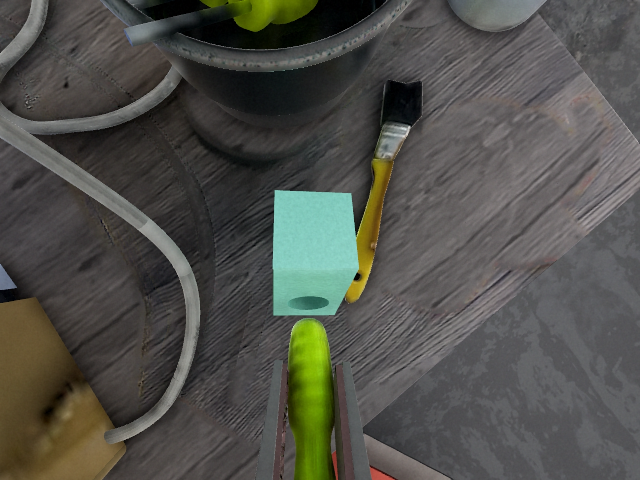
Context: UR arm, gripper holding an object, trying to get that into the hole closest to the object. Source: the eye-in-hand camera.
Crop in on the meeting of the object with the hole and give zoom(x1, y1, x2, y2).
zoom(200, 230, 450, 480)
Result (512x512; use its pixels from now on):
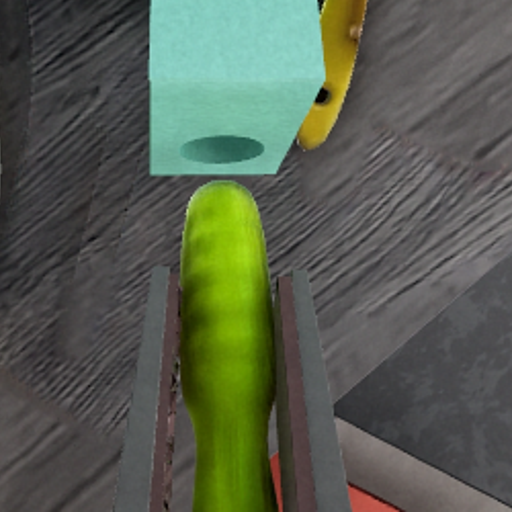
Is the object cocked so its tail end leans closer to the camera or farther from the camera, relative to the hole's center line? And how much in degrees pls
14.8° closer
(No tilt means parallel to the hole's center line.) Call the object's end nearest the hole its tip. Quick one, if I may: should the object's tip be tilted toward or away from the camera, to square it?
Toward
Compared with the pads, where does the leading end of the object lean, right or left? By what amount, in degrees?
3.1° left
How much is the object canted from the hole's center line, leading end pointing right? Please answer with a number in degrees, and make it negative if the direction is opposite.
-1.0
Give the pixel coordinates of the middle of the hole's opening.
(221, 150)
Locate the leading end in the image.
(221, 189)
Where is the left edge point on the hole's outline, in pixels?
(178, 151)
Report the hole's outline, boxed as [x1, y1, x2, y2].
[178, 135, 264, 163]
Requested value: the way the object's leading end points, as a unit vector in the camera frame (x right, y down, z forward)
[-0.06, -0.72, 0.69]
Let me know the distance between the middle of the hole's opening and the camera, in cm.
19.0 cm
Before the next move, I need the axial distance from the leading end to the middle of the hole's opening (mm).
11.2
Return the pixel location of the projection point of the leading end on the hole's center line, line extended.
(222, 192)
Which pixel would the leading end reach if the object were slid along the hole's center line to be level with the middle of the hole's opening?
(220, 146)
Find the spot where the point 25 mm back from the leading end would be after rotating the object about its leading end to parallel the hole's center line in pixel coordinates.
(223, 293)
